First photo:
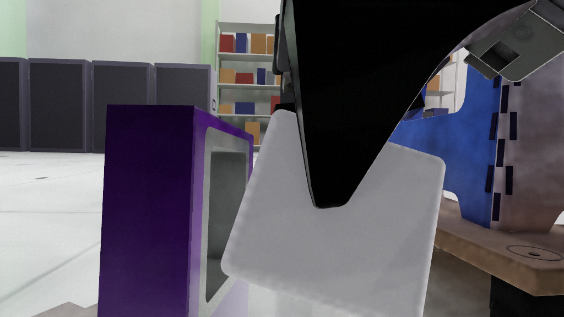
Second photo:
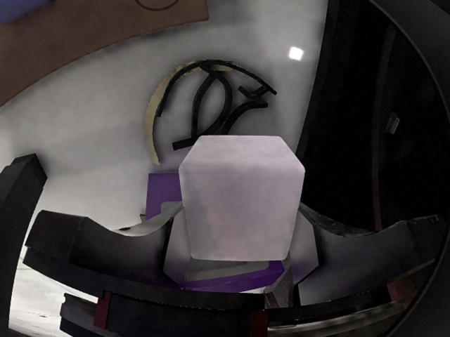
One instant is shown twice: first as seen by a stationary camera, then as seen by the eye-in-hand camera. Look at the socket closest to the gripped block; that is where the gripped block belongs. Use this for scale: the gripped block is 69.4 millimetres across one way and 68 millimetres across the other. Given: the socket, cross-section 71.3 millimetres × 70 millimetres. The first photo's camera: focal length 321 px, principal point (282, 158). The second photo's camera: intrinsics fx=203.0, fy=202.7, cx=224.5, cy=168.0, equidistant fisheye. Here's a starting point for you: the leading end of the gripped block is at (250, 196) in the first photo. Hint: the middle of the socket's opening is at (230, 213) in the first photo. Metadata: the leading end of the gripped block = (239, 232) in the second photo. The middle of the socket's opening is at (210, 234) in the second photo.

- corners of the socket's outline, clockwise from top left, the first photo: (211, 145), (246, 152), (242, 259), (205, 306)
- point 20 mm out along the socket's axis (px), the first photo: (266, 215)
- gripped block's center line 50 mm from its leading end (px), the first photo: (351, 228)
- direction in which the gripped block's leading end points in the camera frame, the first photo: [-0.95, -0.30, 0.03]
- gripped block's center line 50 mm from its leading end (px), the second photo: (240, 178)
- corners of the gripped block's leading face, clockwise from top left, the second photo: (204, 209), (273, 210), (285, 261), (192, 260)
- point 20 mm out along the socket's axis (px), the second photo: (212, 220)
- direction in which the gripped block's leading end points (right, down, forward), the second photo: [0.01, 0.92, 0.39]
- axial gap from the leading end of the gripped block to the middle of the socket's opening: 15.2 mm
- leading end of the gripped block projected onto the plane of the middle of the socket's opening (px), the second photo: (235, 241)
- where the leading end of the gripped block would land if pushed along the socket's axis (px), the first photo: (219, 195)
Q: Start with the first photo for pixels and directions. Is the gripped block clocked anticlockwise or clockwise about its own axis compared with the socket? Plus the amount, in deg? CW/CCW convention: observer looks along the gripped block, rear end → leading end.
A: clockwise, 17 degrees
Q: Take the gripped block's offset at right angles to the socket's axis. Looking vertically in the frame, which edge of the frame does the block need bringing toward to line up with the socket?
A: The bottom edge
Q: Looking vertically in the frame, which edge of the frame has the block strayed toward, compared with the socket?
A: The top edge
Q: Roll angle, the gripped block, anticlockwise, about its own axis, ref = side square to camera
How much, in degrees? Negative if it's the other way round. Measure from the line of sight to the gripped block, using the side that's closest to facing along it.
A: -9
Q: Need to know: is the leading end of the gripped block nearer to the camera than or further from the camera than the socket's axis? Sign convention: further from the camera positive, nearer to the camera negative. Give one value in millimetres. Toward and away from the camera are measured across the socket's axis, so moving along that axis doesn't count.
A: -22.2
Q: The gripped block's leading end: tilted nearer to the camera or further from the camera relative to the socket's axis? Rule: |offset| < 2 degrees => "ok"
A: nearer
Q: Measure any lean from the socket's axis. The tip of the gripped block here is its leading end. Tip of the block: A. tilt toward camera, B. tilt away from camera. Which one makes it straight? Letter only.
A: B
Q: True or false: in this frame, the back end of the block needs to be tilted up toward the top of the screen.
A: True
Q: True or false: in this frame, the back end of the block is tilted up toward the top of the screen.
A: False
